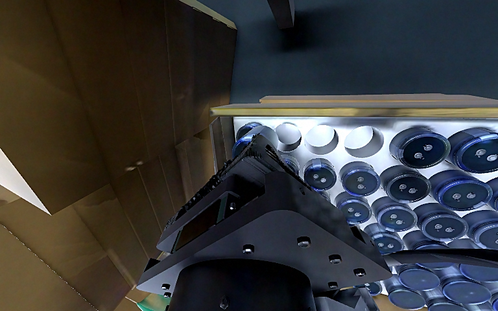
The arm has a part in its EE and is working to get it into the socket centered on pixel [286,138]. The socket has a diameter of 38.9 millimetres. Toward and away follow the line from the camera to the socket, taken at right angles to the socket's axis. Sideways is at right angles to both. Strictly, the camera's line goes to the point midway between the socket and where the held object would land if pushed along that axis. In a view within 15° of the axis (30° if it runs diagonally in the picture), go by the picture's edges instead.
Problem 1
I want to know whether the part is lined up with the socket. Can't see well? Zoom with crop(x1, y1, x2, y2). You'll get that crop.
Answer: crop(210, 70, 310, 170)
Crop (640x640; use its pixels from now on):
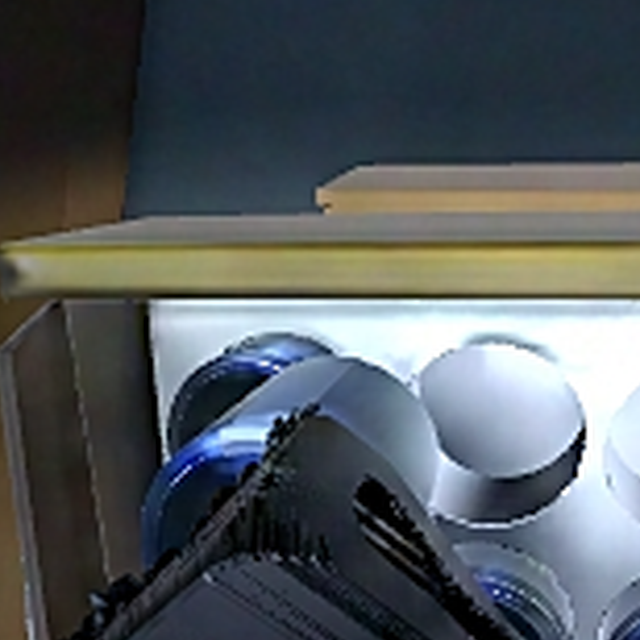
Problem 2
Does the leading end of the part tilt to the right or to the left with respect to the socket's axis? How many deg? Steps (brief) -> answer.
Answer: Leading end at (337, 456)
10 mm back along its center line: (325, 472)
If it were straight, that would be at (324, 472)
The difference has a component of 0.3 px to the right
At about 5.6 px/mm, that's 0.3 / 5.6 = 0.1 mm
Its tail end leans asin(0.1 / 10) = 1° that way, so its leading end points to the left
Answer: Left, 1°
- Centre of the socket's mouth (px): (486, 437)
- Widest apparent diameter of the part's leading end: 204 px
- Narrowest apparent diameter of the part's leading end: 191 px
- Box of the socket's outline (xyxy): [394, 345, 586, 526]
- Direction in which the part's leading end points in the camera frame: [0.30, -0.37, 0.88]
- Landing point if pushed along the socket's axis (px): (372, 412)
